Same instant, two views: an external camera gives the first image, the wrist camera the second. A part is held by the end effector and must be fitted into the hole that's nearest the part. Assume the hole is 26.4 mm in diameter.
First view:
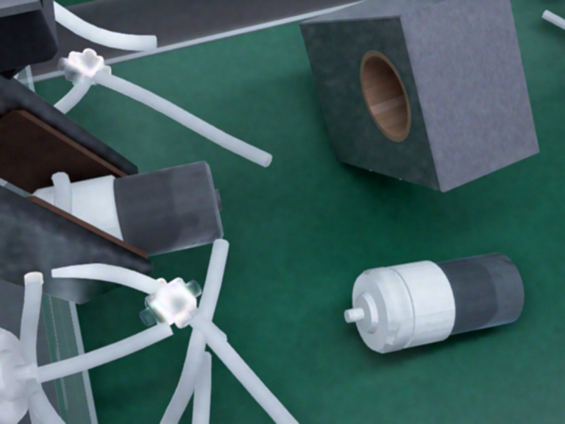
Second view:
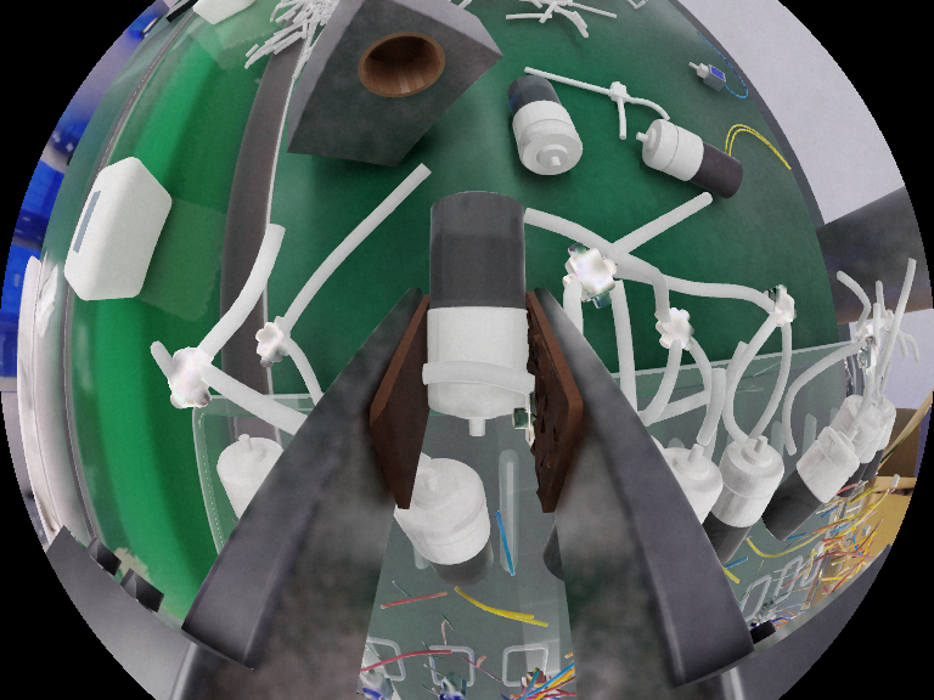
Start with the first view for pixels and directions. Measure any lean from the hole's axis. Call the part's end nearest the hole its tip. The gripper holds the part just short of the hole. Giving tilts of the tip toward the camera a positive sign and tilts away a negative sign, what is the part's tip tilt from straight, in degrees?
+13°
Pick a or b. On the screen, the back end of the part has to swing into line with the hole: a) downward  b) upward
a
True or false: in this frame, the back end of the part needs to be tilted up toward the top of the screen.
False
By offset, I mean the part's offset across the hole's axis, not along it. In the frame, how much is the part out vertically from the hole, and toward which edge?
11 mm, toward the bottom edge
